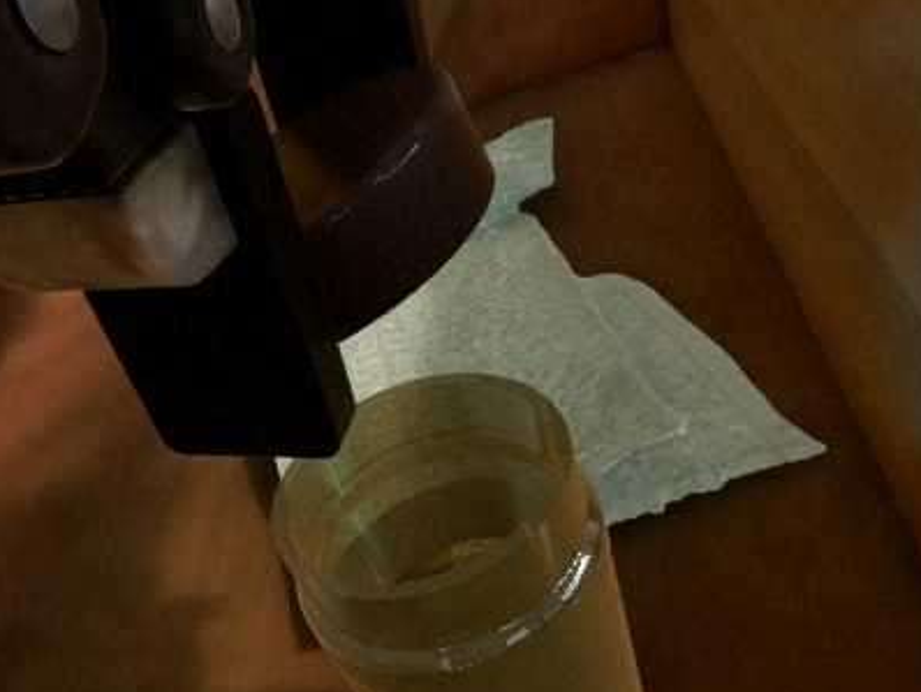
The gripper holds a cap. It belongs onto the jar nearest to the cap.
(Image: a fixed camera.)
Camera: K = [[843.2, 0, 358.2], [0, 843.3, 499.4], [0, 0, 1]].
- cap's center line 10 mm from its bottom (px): [289, 191]

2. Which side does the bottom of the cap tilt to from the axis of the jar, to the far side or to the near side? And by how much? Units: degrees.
near side, 5°

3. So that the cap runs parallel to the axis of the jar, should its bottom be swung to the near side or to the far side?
far side
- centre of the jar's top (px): [413, 472]

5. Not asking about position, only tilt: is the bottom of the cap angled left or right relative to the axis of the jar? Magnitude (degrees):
right, 10°
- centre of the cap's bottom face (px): [333, 260]
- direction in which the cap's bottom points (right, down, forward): [0.50, 0.66, 0.56]
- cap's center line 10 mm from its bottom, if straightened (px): [303, 186]
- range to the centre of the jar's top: 10.4 cm
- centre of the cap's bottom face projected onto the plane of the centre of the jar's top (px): [384, 387]

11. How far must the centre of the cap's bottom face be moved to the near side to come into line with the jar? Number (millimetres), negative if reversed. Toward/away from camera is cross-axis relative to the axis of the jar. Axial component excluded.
19.5
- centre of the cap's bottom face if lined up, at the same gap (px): [358, 337]
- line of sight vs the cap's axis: 70°
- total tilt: 11°
